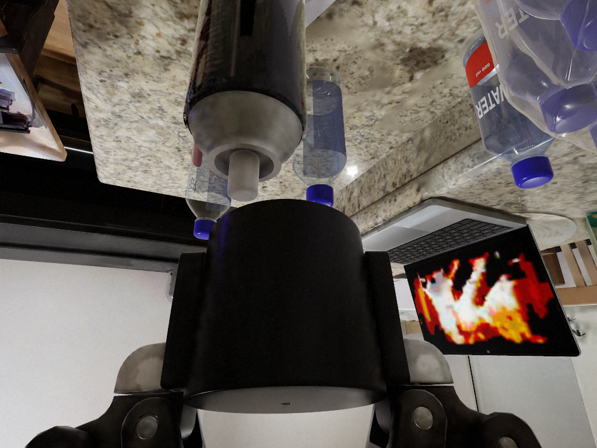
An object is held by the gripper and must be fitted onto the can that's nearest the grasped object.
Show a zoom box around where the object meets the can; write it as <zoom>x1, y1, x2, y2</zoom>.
<zoom>180, 110, 430, 360</zoom>
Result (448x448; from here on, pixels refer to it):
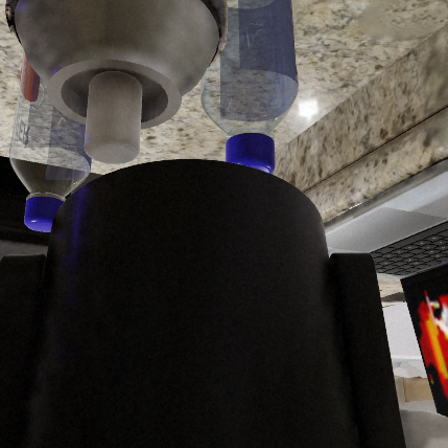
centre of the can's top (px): [111, 154]
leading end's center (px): [189, 244]
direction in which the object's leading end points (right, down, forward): [-0.03, -0.81, 0.59]
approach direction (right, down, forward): [-0.01, -0.93, 0.36]
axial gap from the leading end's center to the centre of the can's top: 22.7 mm
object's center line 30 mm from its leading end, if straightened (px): [187, 411]
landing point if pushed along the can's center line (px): [189, 139]

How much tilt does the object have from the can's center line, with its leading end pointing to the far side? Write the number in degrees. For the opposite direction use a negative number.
15

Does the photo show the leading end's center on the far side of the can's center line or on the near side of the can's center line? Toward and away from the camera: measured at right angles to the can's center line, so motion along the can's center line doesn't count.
near side

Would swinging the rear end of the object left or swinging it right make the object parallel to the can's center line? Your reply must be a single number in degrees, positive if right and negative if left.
0
